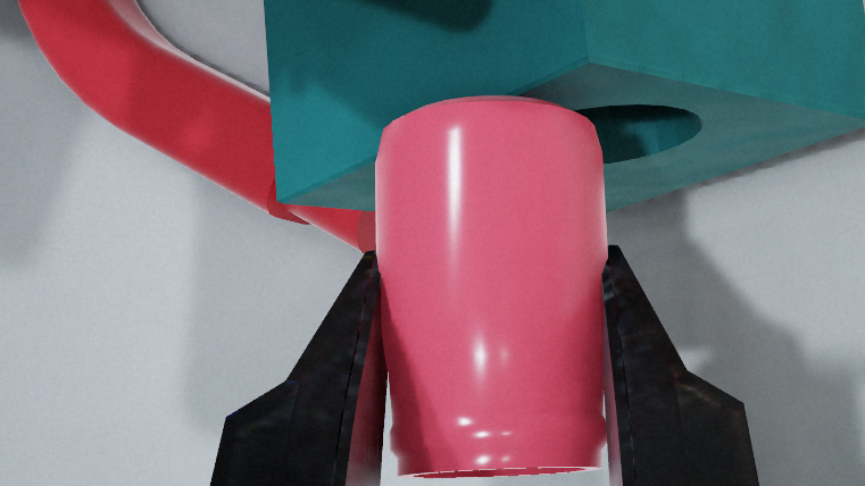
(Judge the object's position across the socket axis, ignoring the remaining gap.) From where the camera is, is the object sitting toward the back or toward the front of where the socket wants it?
front
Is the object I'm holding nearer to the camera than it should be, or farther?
It's nearer than it should be.
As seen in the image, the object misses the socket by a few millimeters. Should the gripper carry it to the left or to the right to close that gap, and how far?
To the right, 14 mm
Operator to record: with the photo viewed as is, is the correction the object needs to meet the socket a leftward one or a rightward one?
Rightward
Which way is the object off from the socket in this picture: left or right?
left
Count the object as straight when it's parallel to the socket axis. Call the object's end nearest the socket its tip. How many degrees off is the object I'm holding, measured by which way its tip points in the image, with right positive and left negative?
4°
